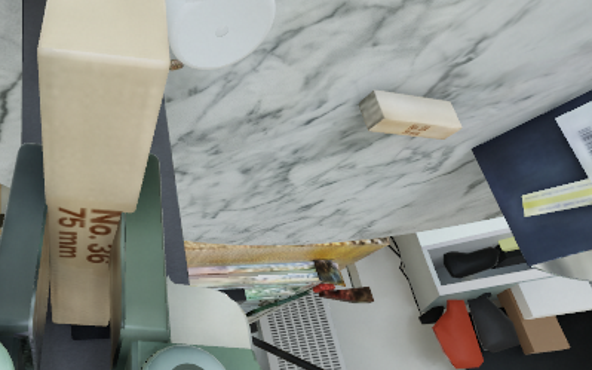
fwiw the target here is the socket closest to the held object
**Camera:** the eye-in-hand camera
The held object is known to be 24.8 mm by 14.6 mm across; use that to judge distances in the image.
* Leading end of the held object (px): x=83, y=283
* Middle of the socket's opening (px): x=101, y=289
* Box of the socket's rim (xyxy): [68, 243, 136, 340]
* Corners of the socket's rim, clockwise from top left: x=68, y=245, x=128, y=243, x=136, y=337, x=71, y=340
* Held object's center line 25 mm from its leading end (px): x=87, y=230
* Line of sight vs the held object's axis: 28°
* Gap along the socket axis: 6.1 mm
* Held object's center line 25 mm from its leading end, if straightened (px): x=84, y=248
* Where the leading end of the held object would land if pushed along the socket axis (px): x=82, y=289
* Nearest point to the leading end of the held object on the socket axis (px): x=102, y=283
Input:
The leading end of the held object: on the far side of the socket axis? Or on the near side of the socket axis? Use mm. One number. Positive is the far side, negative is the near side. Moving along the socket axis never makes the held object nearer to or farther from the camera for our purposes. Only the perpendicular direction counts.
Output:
-0.6
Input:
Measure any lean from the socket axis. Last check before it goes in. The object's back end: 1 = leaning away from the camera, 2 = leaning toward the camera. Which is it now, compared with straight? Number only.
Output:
1
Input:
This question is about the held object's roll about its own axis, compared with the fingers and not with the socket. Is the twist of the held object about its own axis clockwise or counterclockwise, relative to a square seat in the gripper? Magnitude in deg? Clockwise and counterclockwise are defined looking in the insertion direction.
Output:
0°
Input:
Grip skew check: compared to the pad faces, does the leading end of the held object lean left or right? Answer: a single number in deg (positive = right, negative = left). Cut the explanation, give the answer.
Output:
0
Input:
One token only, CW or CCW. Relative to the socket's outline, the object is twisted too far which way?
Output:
CW
